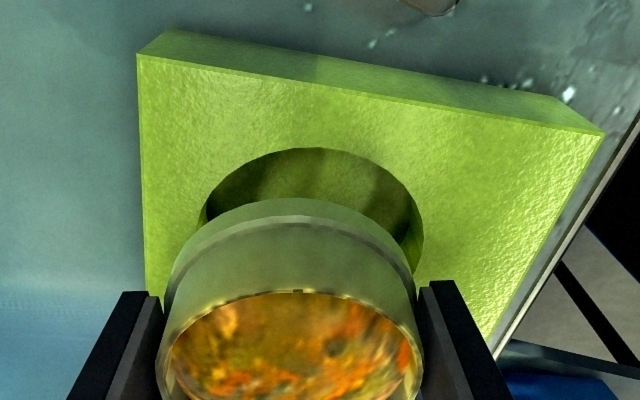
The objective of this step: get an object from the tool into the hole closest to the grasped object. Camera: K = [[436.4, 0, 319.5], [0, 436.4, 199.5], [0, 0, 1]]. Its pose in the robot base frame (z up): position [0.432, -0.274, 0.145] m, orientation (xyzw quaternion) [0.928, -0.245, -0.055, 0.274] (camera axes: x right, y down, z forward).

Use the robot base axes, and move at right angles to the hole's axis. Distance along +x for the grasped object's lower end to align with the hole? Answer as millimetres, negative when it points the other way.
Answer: 8
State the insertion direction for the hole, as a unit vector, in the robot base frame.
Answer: [0.00, 0.00, -1.00]
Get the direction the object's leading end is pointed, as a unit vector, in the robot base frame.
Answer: [-0.01, 0.01, -1.00]
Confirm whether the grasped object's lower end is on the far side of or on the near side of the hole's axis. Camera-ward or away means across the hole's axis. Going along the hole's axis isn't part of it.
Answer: far side
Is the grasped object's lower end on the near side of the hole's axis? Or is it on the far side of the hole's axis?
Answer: far side
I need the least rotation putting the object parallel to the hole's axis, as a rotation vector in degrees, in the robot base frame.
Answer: [0, -1, 0]
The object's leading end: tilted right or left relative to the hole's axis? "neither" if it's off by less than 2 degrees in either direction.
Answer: neither
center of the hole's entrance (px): (310, 250)
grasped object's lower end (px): (292, 296)
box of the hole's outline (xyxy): [195, 147, 422, 327]
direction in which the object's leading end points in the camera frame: [-0.05, -0.53, 0.84]
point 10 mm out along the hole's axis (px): (311, 270)
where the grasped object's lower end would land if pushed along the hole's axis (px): (293, 266)
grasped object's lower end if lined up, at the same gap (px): (311, 278)
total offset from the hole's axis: 9 mm
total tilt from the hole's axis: 0.9 degrees
